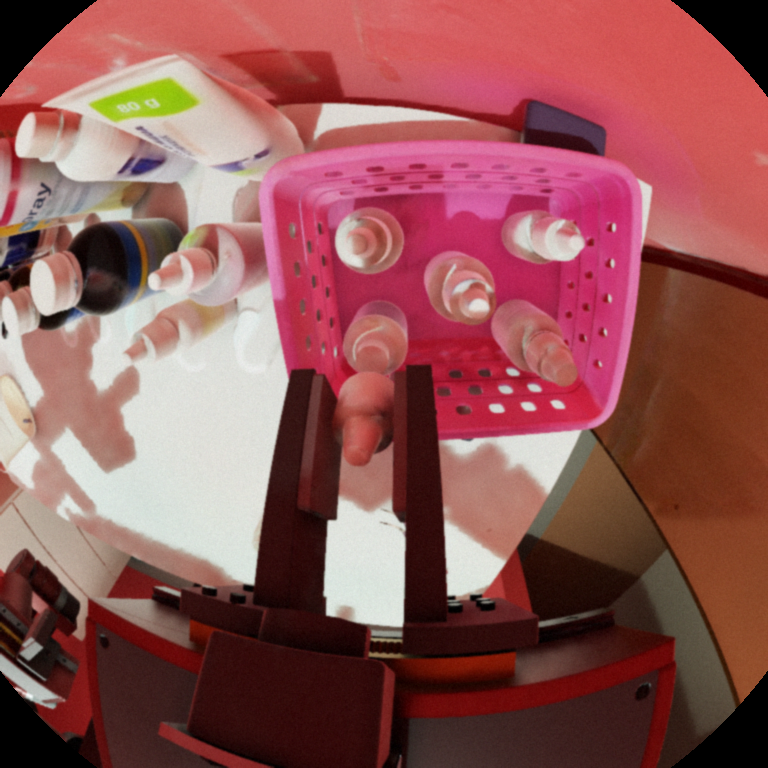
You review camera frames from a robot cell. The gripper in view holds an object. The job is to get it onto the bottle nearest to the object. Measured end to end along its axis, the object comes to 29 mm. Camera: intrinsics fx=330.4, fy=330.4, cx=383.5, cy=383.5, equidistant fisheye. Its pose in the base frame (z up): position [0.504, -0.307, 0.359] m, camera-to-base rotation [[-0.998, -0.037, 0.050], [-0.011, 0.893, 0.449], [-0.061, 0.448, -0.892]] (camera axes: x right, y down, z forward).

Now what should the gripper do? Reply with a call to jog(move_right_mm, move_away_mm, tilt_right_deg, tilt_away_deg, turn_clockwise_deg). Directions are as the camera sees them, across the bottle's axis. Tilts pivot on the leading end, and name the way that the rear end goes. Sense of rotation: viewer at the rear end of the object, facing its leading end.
jog(-2.4, 1.6, 1, -1, 0)

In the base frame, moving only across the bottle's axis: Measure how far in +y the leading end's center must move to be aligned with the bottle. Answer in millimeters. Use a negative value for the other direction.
1

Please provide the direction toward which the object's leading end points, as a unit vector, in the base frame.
[-0.01, -0.02, -1.00]

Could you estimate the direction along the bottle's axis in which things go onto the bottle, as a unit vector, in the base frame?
[0.00, 0.00, -1.00]
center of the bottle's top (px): (371, 361)
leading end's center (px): (369, 399)
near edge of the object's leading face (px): (376, 372)
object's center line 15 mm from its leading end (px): (363, 425)
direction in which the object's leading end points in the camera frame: [0.08, -0.46, 0.88]
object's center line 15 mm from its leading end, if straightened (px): (364, 425)
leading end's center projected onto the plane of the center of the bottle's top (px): (378, 359)
